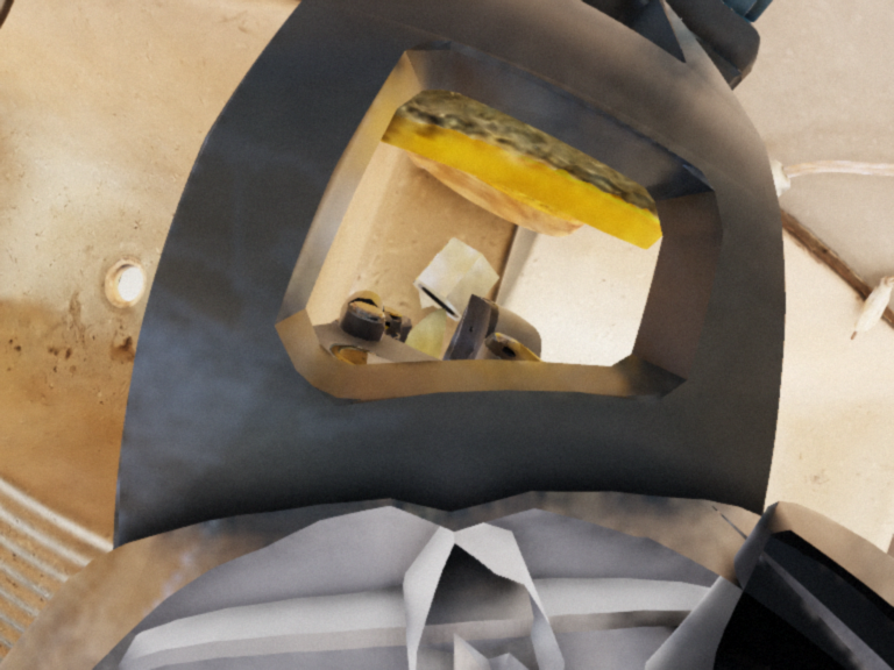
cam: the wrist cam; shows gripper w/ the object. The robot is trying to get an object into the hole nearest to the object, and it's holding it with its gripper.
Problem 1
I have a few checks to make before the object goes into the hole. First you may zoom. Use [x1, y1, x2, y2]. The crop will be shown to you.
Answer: [380, 260, 500, 380]
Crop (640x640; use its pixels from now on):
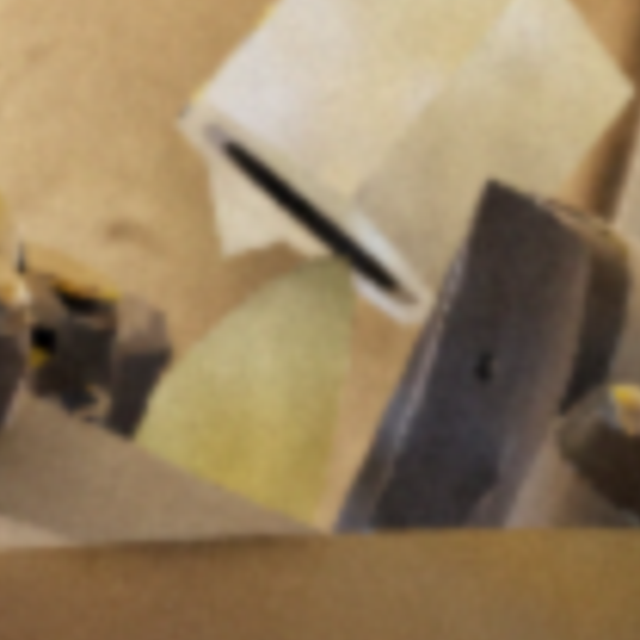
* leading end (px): [340, 255]
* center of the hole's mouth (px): [309, 216]
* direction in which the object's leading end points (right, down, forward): [0.46, -0.83, 0.32]
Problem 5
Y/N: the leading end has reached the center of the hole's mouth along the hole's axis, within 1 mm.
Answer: yes
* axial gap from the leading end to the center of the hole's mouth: 0 mm
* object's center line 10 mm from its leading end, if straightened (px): [260, 352]
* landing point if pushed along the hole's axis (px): [343, 251]
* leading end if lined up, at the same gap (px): [306, 220]
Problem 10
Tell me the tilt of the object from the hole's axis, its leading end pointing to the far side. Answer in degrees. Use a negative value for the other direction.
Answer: 10
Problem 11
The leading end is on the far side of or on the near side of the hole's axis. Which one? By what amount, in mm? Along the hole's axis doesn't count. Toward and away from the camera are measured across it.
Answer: Can't tell exactly from this view: somewhere between 0 mm and 10 mm to the far side. A closer look or another angle would help.
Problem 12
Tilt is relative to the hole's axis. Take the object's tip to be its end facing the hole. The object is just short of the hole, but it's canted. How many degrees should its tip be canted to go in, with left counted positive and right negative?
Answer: -9°
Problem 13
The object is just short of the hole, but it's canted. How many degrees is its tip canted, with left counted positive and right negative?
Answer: +9°
